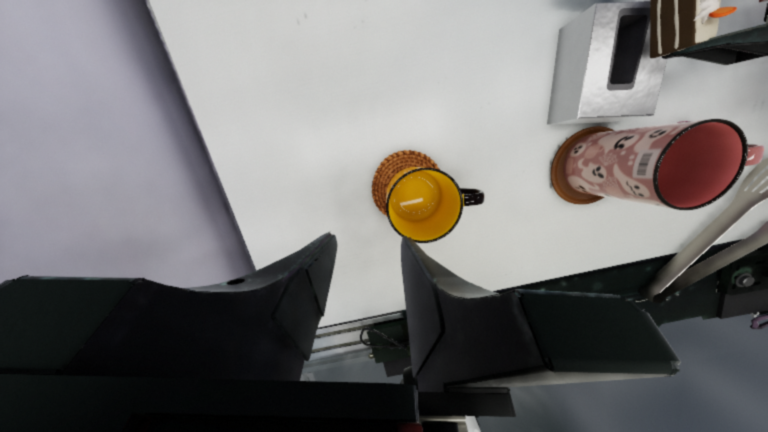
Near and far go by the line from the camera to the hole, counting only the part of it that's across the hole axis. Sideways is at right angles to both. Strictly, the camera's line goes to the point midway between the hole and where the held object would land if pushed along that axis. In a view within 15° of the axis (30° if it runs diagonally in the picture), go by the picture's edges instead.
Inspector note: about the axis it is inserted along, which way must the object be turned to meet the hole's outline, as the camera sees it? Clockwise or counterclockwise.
clockwise
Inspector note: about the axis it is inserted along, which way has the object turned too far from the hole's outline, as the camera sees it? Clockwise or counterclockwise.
counterclockwise
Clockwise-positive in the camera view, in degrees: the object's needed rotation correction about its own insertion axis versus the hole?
14.1°
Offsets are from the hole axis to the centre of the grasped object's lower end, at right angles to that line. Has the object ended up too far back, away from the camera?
Yes
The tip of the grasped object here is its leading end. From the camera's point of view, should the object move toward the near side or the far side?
Toward the near side.
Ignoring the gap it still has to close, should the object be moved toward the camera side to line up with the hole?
Yes
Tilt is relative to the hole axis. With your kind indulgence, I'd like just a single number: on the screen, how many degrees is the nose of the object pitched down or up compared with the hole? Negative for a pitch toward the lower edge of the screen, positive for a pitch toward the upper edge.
+1.9°
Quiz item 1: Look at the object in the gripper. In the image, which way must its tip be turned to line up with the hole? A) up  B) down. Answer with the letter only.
B
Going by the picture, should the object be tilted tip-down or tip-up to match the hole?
tip-down
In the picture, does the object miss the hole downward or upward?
It misses upward in the picture.
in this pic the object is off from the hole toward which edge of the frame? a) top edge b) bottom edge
a
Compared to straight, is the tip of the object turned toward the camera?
Yes
